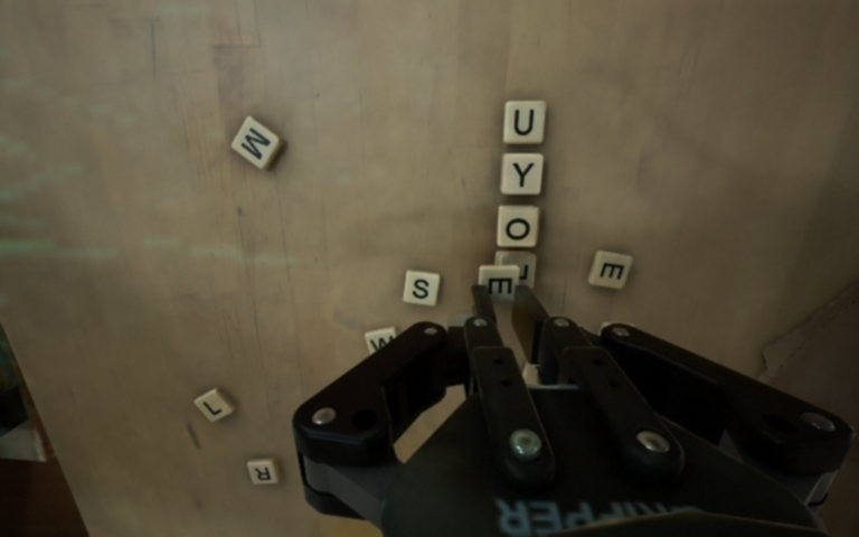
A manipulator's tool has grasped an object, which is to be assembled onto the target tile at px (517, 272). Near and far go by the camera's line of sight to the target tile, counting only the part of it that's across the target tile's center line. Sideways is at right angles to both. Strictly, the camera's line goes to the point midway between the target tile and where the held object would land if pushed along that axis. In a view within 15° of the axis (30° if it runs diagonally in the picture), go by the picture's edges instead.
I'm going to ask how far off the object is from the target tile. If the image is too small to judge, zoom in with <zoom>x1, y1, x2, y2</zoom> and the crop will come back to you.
<zoom>420, 200, 560, 340</zoom>
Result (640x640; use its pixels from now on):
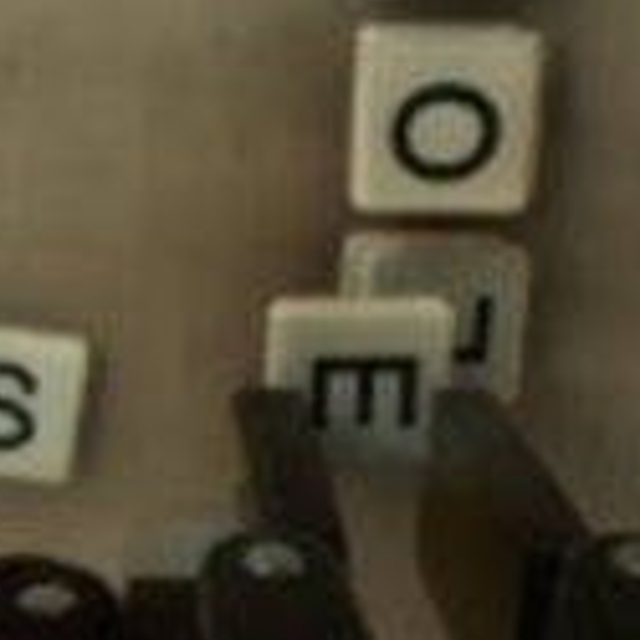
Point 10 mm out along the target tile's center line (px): (463, 359)
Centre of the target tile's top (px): (444, 330)
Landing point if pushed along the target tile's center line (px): (335, 336)

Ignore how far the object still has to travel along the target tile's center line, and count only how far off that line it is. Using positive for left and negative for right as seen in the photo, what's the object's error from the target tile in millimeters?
+11.3 mm

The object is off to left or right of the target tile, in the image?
Left
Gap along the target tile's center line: 14.2 mm
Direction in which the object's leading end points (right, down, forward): [0.00, -0.29, 0.96]
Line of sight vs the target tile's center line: 22°
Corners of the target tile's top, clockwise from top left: (367, 250), (534, 252), (519, 407), (356, 406)
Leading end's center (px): (354, 378)
